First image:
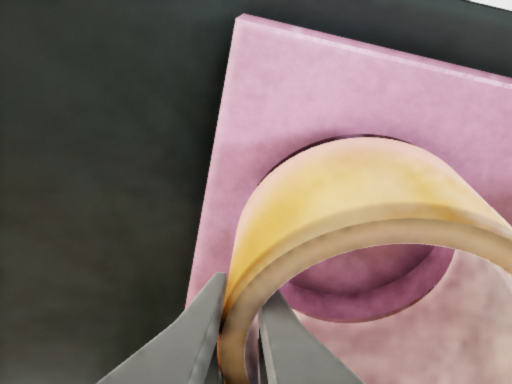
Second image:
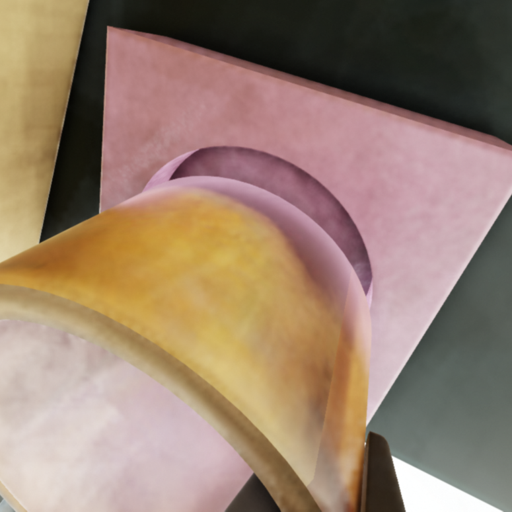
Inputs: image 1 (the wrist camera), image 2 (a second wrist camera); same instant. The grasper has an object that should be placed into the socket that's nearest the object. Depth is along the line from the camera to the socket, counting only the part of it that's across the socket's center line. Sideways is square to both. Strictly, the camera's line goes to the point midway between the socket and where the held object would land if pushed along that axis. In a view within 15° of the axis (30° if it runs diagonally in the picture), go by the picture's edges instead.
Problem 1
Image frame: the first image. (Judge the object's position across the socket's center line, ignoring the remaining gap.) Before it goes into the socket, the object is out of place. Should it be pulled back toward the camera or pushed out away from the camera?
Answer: Pushed out

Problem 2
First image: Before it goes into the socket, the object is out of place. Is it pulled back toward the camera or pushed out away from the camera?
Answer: Pulled back
